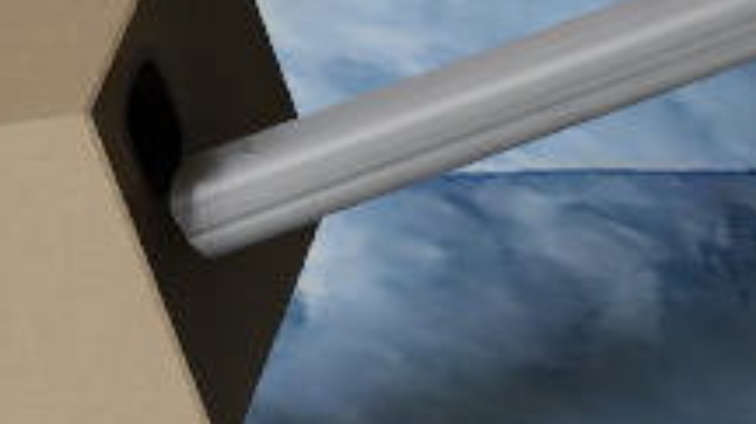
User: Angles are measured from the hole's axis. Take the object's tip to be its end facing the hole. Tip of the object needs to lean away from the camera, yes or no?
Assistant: No
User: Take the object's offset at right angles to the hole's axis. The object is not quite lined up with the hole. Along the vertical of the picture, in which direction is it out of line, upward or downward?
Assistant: Downward
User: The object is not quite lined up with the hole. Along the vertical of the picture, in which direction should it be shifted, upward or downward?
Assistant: Upward
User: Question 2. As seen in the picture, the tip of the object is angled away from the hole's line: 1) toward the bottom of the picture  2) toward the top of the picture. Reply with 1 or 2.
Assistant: 1
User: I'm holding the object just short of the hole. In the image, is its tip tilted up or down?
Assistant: Down
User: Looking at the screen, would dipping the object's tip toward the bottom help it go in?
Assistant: No
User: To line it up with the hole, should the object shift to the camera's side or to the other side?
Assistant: the camera's side
